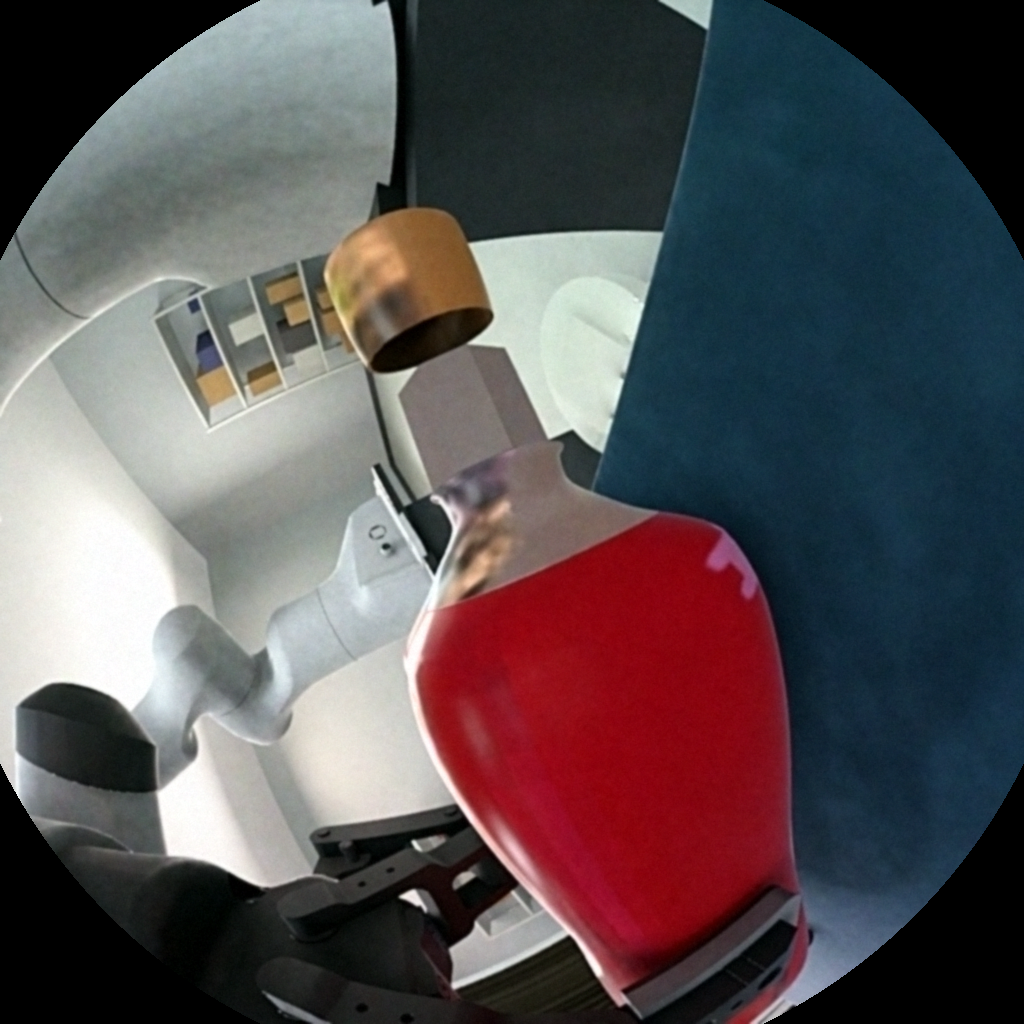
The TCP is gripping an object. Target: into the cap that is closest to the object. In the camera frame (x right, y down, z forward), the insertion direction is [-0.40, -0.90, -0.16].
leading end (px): (455, 379)
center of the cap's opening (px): (431, 342)
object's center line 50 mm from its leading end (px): (552, 609)
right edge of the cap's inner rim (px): (490, 317)
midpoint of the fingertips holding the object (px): (684, 857)
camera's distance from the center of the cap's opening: 8.2 cm
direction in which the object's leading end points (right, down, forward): [-0.39, -0.92, 0.11]
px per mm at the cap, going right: 5.0
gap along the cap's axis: 8.6 mm
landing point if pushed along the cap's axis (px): (439, 344)

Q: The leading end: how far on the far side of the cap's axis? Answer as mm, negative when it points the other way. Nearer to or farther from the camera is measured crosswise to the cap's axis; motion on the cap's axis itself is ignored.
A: 3.5

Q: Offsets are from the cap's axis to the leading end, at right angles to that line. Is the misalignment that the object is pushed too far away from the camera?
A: Yes

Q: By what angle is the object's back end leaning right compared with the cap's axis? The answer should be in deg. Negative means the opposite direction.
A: -1.1

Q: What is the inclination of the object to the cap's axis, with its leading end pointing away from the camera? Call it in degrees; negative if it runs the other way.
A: 15.5

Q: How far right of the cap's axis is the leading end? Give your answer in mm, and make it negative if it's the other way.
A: 1.5
